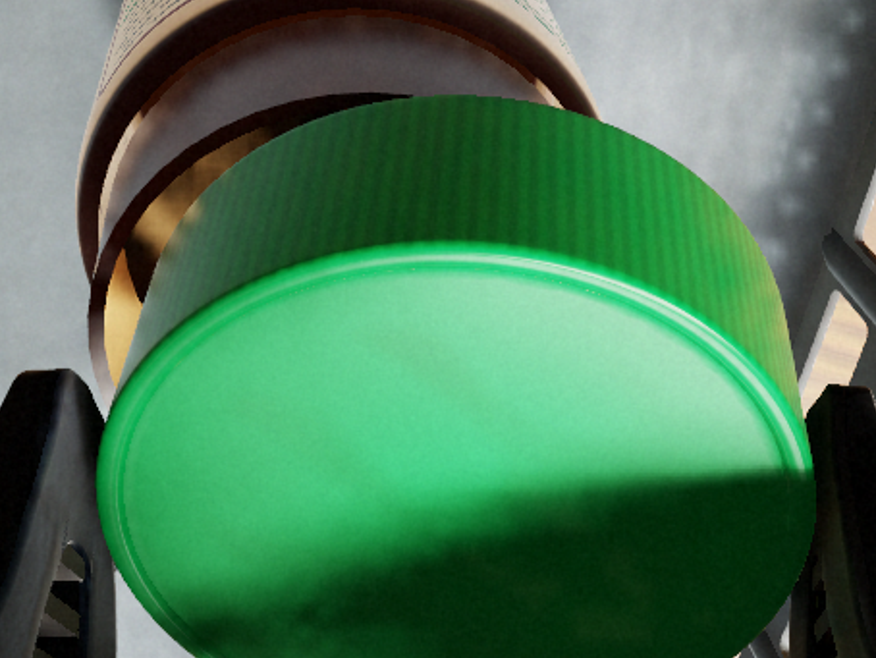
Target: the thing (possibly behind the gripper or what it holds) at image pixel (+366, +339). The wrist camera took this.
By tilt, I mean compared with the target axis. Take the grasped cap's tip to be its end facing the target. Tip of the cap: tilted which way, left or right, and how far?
9° to the right
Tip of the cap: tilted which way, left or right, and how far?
9° to the right
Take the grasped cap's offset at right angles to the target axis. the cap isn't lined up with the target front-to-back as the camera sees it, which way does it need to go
forward, toward the camera
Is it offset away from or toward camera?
Away
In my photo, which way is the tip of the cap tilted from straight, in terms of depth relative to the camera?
Toward the camera
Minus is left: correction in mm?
-10 mm
